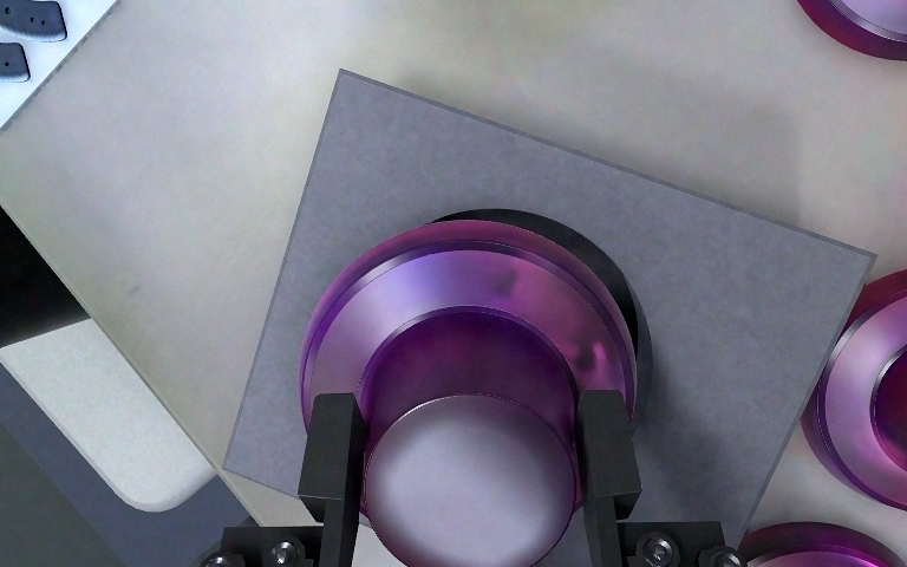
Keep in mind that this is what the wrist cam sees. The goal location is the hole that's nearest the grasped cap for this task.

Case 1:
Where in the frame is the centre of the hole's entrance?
[493, 364]
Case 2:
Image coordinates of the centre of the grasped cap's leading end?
[466, 387]
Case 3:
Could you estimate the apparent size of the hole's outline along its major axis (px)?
311 px
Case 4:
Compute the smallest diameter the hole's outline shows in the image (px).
297 px
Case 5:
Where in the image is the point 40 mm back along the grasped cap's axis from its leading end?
[469, 474]
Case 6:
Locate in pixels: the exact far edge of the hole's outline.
[449, 499]
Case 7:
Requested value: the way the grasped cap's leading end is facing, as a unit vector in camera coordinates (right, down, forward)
[0.01, -0.24, 0.97]
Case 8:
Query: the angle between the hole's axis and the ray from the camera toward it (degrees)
17 deg
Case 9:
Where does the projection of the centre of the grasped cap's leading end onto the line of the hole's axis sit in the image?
[487, 385]
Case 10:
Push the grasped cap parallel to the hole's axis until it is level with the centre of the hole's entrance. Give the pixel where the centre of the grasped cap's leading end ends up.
[474, 366]
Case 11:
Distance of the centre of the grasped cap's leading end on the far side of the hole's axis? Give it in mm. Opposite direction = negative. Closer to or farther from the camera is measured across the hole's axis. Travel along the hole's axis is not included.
2.1
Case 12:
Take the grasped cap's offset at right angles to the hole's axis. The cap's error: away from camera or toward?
Away from the camera.
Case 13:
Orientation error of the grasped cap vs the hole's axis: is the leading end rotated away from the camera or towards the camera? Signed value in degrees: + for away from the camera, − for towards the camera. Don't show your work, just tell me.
-2
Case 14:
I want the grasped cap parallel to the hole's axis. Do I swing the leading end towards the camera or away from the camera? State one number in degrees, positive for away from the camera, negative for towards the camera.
2
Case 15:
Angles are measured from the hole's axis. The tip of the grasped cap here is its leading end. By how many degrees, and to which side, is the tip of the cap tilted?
8° to the left
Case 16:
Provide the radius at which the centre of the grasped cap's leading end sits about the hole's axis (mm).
4.9 mm
